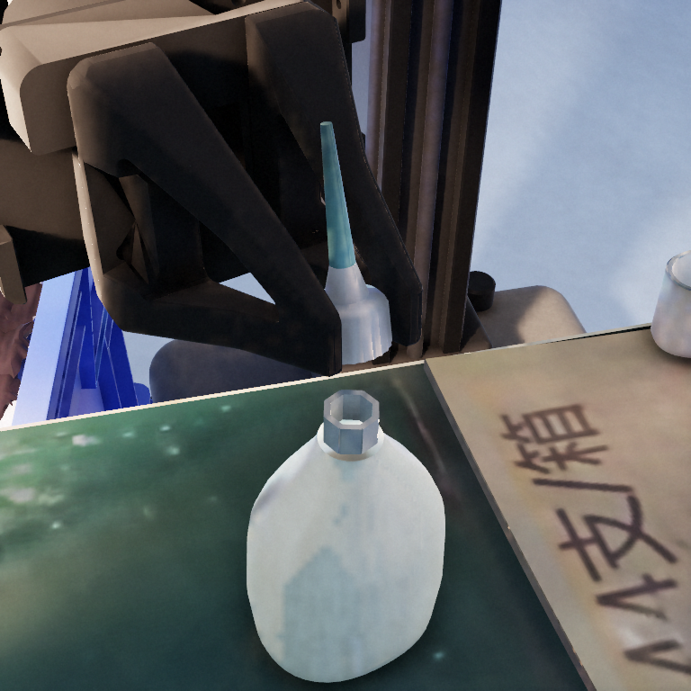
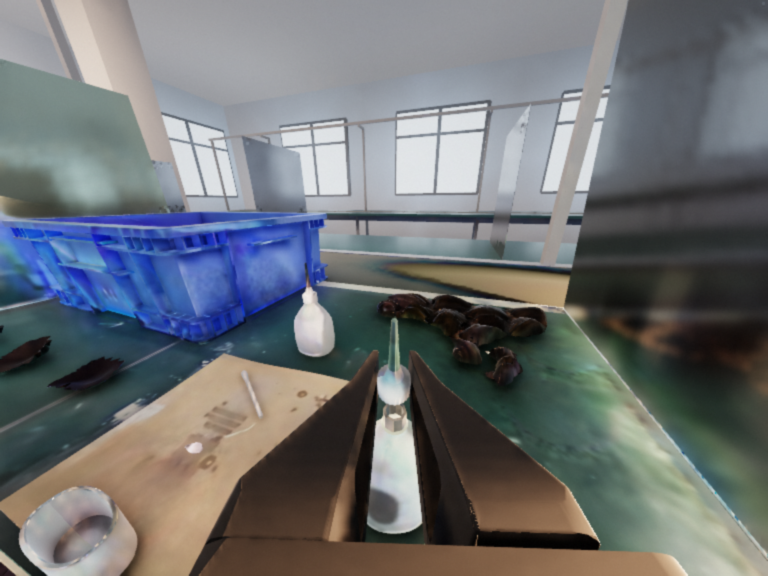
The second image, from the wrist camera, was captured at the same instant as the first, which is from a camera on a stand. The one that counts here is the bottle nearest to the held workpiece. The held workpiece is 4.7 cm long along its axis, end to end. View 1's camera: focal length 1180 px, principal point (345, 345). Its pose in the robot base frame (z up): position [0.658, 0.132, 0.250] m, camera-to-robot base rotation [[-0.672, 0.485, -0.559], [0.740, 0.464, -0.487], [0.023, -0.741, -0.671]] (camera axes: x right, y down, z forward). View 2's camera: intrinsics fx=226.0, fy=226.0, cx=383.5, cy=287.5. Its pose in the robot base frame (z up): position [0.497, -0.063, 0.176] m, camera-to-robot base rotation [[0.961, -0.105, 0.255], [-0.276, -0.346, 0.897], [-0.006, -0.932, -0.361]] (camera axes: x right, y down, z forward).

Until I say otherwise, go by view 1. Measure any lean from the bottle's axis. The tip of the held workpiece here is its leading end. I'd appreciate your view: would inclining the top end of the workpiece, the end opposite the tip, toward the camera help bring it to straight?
Yes
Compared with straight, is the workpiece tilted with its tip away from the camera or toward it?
It's tilted with its tip toward the camera.
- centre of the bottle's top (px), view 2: (394, 410)
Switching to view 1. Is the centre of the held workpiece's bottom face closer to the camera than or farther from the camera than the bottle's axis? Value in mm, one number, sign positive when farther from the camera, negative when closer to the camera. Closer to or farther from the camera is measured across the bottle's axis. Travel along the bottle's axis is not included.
1.7
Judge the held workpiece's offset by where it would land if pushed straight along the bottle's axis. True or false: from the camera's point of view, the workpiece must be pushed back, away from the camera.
False
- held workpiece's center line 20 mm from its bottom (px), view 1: (341, 255)
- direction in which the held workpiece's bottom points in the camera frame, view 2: [0.02, 0.80, 0.60]
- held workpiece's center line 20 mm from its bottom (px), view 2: (393, 364)
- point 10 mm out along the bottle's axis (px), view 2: (394, 396)
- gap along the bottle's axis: 16.3 mm
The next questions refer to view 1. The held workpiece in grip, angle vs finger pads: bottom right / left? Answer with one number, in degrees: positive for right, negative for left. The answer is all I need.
-1
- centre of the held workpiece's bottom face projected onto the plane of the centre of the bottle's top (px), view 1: (350, 403)
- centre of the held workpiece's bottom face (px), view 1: (352, 346)
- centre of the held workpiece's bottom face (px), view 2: (393, 388)
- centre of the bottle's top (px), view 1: (351, 409)
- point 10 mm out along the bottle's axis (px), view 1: (352, 374)
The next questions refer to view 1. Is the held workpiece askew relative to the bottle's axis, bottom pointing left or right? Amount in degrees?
8° right
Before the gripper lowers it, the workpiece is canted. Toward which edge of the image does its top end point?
Left
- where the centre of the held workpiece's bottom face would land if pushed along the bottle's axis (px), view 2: (393, 413)
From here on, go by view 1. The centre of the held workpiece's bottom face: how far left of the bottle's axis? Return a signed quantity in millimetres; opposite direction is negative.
0.3
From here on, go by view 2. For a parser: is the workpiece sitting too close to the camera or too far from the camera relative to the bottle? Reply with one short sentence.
It is too close to the camera.
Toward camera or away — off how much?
1.7 mm toward the camera.
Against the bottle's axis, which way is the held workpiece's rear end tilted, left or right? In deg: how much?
0°
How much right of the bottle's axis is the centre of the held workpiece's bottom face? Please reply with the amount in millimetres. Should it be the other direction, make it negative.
-0.6
